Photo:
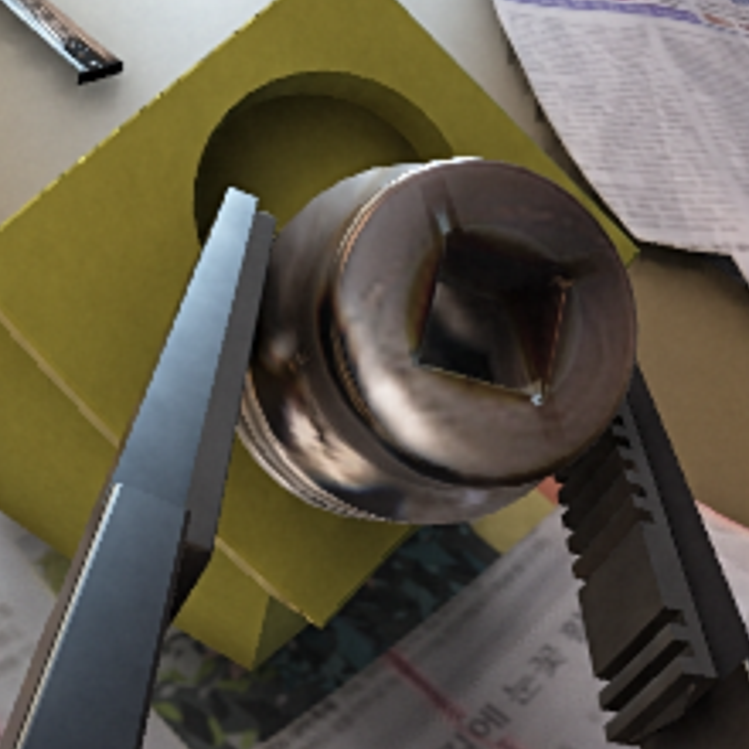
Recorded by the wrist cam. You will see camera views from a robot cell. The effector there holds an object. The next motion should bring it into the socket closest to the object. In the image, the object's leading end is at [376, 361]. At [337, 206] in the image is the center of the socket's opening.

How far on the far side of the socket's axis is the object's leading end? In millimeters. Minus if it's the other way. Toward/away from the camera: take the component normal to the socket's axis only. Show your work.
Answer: Leading end at [376, 361], socket at [337, 206]
Gap along the axis ≈ 18.8 mm
Pushed straight in, it lands at [338, 369]
Its miss has a component of 74.7 px closer to the camera
Scale that way ≈ 6.21 px/mm
Offset = 74.7 / 6.21 = 12.0 mm
Answer: -12.0
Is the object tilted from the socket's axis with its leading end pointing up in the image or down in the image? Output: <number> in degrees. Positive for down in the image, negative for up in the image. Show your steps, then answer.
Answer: Leading end at [376, 361]
30 mm back along its center line: [464, 329]
If it were straight, that would be at [464, 339]
The difference has a component of 9.0 px up in the image
At about 9.18 px/mm, that's 9.0 / 9.18 = 1.0 mm
Its rear end leans asin(1.0 / 30) = 2° that way, so its leading end points down in the image
Answer: 2
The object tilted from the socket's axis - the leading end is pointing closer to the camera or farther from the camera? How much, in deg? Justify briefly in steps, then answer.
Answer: If it were straight, the object would be seen about 18° from end-on
It's seen about 19° from end-on
Its rear end leans 19 - 18 = 1° farther from the camera, so its leading end points closer to the camera
Answer: 1° closer
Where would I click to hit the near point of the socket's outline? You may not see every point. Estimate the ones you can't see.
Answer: [208, 265]
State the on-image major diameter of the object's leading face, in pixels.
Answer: 316
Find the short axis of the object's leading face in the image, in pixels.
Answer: 300
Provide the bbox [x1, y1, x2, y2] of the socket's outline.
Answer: [193, 70, 469, 349]
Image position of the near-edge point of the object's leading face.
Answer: [235, 434]
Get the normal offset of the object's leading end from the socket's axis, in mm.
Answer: 25.6
